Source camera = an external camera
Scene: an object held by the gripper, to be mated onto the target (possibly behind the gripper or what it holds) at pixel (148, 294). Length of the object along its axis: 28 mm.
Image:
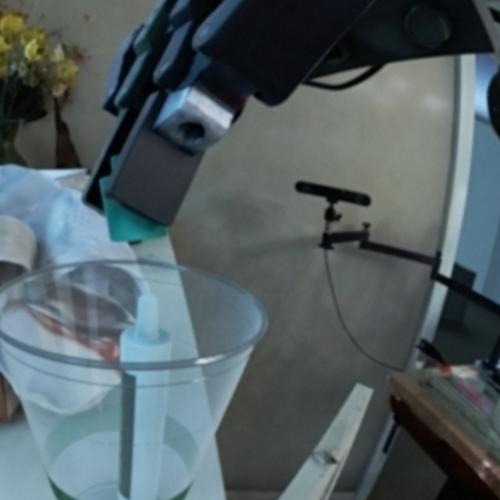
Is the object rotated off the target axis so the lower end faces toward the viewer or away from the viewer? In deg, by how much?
Toward, 10°

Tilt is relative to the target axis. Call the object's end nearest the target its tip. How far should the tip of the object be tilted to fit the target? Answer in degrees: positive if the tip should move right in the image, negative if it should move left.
-9°

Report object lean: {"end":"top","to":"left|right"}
{"end":"top","to":"left"}

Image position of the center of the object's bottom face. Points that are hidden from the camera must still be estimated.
[139, 239]

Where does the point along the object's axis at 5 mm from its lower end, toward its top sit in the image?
[137, 224]

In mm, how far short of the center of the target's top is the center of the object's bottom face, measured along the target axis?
19 mm

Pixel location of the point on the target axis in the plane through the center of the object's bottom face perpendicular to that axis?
[150, 239]

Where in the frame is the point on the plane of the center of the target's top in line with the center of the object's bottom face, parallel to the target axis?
[137, 294]
